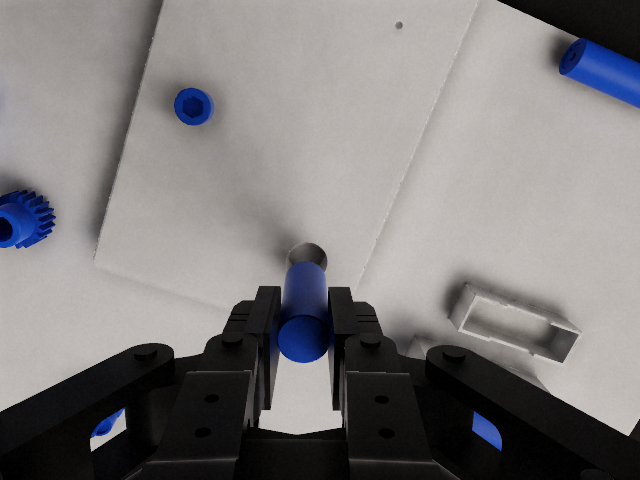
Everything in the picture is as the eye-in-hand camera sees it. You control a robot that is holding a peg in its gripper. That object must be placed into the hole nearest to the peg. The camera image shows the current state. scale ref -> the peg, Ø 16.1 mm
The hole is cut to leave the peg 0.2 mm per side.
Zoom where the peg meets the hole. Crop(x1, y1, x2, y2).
crop(230, 230, 360, 360)
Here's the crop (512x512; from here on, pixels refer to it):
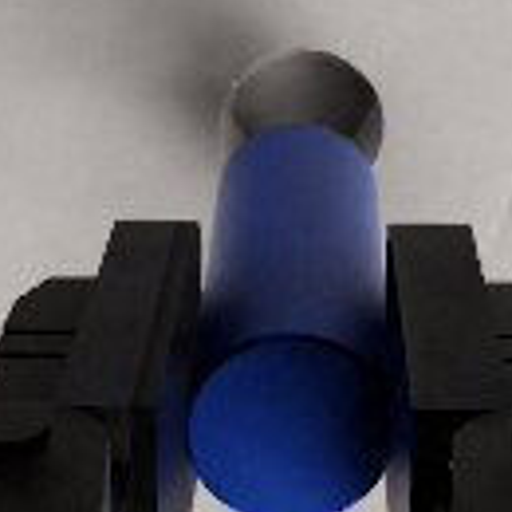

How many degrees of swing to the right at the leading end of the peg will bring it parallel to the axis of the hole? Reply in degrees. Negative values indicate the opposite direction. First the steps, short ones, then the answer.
Leading end at (297, 197)
30 mm back along its center line: (293, 325)
If it were straight, that would be at (304, 324)
The difference has a component of 11.4 px to the left
At about 11.81 px/mm, that's 11.4 / 11.81 = 1.0 mm
Its tail end leans asin(1.0 / 30) = 2° that way, so its leading end points to the right
Answer: -2

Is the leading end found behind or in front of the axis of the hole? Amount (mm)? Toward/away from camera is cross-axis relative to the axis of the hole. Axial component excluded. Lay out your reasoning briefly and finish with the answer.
Leading end at (297, 197), hole at (302, 126)
Gap along the axis ≈ 10.4 mm
Pushed straight in, it lands at (295, 161)
Its miss has a component of 34.7 px away from the viewer
Scale that way ≈ 9.01 px/mm
Offset = 34.7 / 9.01 = 3.9 mm
Answer: 3.9 mm behind
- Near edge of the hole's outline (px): (297, 49)
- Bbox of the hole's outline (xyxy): [222, 50, 382, 201]
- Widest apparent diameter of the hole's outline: 161 px
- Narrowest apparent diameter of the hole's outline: 151 px
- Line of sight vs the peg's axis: 21 deg
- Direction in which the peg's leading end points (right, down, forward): [-0.02, -0.28, 0.96]
